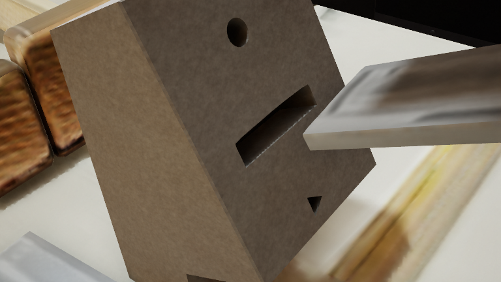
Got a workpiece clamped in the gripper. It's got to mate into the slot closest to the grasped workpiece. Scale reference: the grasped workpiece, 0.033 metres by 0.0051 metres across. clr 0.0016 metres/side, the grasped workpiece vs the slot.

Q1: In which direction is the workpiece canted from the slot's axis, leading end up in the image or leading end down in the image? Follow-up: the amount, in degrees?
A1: 0°
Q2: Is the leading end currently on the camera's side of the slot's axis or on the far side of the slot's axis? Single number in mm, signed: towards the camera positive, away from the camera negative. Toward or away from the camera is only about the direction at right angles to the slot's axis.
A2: 1.7
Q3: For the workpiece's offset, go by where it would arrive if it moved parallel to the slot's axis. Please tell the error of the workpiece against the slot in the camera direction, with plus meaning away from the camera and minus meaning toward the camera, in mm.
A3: -1.7 mm
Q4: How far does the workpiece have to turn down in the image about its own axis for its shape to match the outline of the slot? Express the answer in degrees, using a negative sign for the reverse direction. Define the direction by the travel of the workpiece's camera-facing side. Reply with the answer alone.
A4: -5
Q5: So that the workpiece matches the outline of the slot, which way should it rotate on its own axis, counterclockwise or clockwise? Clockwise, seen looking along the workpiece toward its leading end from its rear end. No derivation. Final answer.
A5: Clockwise
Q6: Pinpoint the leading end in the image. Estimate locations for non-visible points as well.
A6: (339, 104)
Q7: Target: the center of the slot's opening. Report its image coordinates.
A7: (278, 122)
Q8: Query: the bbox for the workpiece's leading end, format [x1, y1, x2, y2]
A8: [301, 64, 371, 150]
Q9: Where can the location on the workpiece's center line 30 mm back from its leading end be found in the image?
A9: (445, 93)
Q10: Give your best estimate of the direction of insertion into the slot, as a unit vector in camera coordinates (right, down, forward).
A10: [-0.68, 0.05, 0.73]
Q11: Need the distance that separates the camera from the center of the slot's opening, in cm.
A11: 17.2 cm
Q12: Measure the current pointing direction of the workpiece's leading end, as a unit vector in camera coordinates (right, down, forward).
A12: [-0.68, 0.04, 0.73]
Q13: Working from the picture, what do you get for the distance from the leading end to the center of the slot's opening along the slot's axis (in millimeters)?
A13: 24.1 mm
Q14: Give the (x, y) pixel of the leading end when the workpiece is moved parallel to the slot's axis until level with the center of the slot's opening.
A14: (273, 112)
